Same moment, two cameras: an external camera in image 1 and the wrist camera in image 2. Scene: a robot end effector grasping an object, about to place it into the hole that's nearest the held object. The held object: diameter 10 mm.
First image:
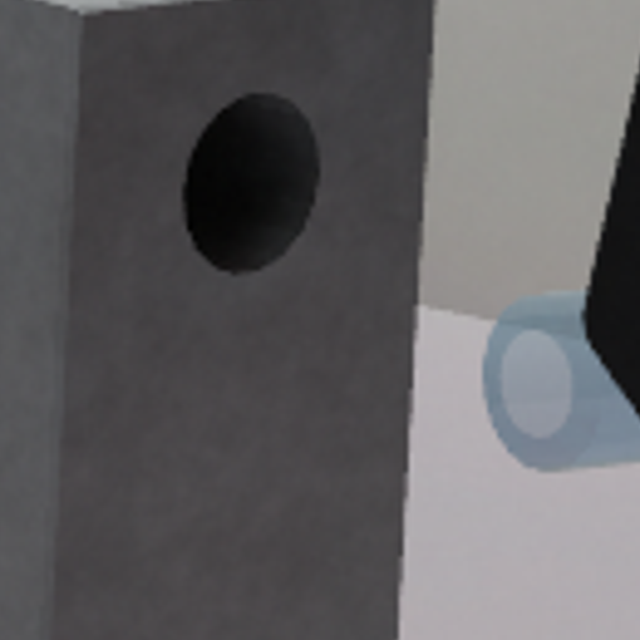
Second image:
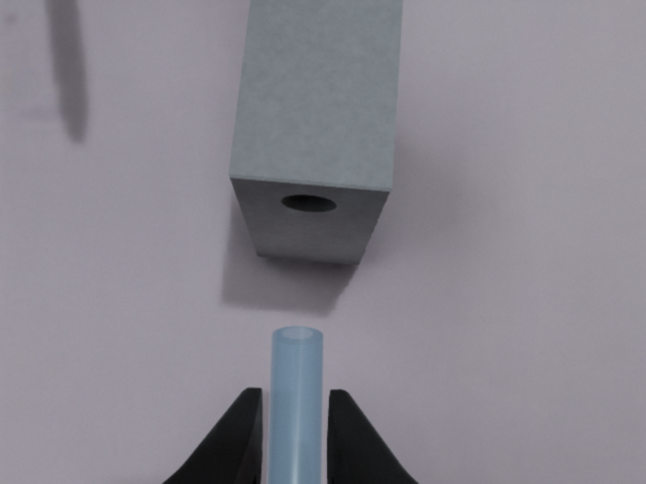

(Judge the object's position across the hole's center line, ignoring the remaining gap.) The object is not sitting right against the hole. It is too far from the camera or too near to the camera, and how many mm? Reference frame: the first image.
Too far from the camera, by 2.0 mm.
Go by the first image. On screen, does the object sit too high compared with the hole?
No
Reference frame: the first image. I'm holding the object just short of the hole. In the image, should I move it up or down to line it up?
up
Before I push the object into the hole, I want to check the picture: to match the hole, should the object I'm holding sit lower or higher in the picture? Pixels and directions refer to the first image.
higher
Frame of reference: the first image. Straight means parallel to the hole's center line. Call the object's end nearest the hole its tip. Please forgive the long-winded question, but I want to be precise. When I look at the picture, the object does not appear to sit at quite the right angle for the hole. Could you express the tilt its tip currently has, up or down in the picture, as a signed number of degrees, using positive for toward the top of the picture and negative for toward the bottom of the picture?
-16.6°
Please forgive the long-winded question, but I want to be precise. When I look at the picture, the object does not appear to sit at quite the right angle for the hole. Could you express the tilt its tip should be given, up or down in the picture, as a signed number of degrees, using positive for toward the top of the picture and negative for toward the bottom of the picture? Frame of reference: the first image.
+16.6°
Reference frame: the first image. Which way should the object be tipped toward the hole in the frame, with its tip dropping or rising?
rising
